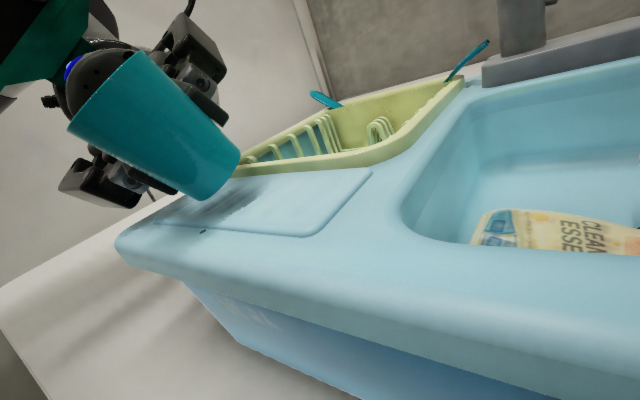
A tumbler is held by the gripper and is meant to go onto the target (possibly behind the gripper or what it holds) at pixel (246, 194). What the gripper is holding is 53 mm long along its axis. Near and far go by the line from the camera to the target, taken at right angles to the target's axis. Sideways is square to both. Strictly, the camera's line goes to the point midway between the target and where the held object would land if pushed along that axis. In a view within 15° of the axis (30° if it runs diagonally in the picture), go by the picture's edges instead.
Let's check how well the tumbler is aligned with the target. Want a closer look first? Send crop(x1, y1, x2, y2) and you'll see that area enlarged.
crop(40, 0, 430, 390)
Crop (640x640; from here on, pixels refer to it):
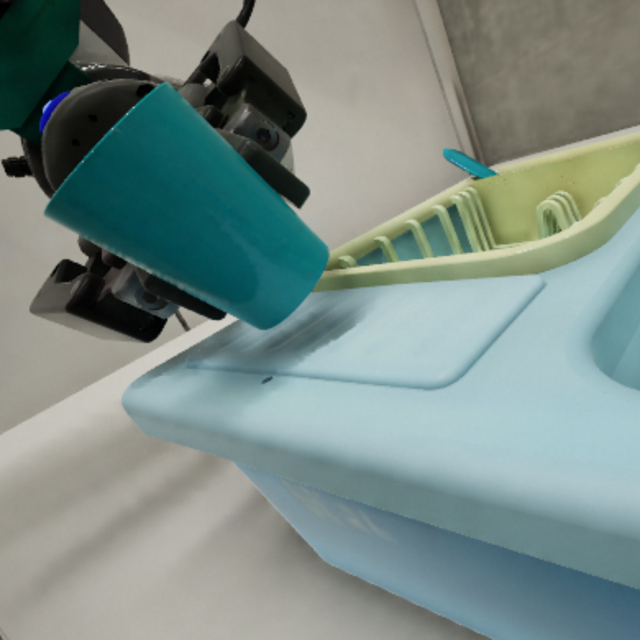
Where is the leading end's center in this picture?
(294, 287)
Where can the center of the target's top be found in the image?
(339, 319)
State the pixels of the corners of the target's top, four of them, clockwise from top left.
(175, 360), (292, 293), (553, 265), (441, 377)
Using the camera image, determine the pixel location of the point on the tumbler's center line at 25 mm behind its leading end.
(216, 229)
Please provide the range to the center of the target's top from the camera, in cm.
15.4 cm
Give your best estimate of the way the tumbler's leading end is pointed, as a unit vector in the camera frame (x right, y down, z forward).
[0.62, 0.56, 0.55]
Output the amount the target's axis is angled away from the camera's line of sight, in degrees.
74.0
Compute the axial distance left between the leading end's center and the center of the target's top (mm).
14.6
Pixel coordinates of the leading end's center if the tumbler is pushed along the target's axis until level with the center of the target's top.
(315, 331)
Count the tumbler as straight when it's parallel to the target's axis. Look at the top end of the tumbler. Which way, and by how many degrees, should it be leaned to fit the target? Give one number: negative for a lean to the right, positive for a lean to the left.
-25.9°
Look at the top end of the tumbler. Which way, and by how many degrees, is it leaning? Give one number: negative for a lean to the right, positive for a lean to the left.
+25.9°
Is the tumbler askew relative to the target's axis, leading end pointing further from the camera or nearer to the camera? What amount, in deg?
8.2° further
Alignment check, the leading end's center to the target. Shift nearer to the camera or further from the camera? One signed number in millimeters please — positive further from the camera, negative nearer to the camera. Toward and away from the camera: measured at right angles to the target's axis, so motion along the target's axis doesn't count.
1.3
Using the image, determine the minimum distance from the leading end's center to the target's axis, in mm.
7.9
